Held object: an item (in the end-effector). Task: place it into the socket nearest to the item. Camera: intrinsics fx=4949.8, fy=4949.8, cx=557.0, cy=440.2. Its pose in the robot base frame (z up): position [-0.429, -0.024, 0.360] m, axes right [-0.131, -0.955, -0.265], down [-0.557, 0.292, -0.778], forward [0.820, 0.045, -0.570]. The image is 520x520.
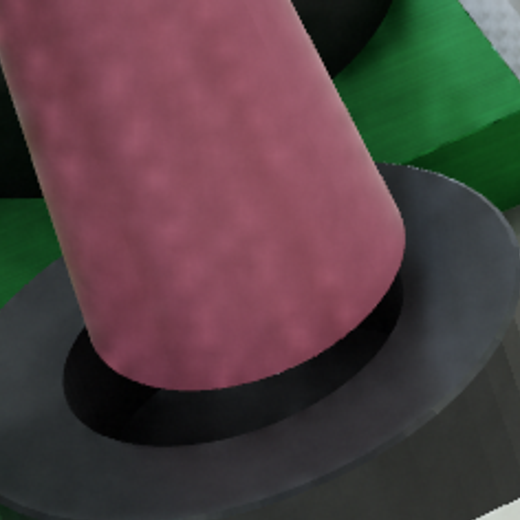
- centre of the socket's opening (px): [232, 334]
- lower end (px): [245, 277]
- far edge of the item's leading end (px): [210, 186]
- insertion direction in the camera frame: [0.26, 0.78, 0.57]
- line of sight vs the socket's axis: 57.7 degrees
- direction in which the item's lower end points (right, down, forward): [0.27, 0.72, 0.64]
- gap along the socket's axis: 6.1 mm
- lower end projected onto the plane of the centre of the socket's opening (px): [260, 315]
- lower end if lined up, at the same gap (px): [217, 295]

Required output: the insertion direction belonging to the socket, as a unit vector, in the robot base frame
[0.00, 0.00, -1.00]

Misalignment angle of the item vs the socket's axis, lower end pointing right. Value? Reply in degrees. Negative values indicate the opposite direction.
1.6

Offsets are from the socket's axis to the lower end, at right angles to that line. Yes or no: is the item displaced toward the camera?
No

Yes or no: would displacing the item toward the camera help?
Yes

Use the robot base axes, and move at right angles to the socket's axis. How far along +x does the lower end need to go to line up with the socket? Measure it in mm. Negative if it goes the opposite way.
-2.2

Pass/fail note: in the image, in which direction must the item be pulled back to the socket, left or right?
Left

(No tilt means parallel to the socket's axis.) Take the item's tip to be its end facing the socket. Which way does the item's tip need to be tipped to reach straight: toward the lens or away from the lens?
Toward the lens, by 4.9°.

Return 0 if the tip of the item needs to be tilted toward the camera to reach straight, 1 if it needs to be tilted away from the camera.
0
